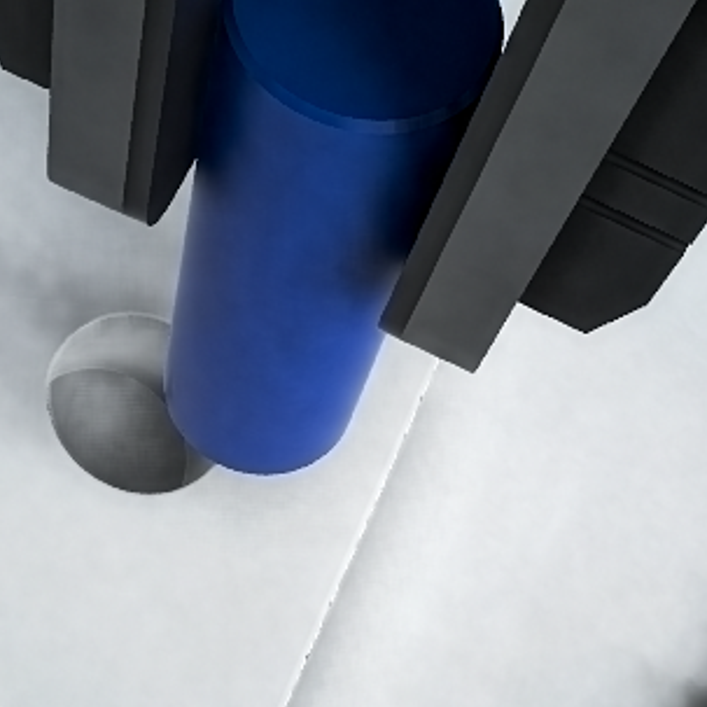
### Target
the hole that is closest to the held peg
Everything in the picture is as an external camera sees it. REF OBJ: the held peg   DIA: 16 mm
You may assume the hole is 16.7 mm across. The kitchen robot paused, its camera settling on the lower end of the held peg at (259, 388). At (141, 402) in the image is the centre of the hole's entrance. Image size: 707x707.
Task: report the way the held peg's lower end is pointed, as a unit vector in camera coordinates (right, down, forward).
[-0.15, 0.37, 0.92]
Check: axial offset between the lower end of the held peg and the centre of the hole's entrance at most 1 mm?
no
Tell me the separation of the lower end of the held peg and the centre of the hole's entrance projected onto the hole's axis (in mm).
13.0
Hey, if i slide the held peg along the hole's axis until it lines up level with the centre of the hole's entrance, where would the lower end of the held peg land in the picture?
(210, 439)
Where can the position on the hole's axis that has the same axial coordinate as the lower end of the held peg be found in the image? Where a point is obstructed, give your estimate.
(184, 347)
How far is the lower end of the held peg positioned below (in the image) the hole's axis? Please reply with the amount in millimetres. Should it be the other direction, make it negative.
+2.6
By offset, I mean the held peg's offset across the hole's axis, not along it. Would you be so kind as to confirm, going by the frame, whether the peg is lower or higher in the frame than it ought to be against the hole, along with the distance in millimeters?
Lower, 2.6 mm
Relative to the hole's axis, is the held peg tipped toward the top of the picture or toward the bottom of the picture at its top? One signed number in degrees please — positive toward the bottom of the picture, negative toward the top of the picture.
-3.8
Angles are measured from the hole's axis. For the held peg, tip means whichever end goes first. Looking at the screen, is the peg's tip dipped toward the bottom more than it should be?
Yes
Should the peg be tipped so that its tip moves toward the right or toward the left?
Its tip should move toward the left.
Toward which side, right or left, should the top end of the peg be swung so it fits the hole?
right
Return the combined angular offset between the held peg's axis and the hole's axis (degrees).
13.3
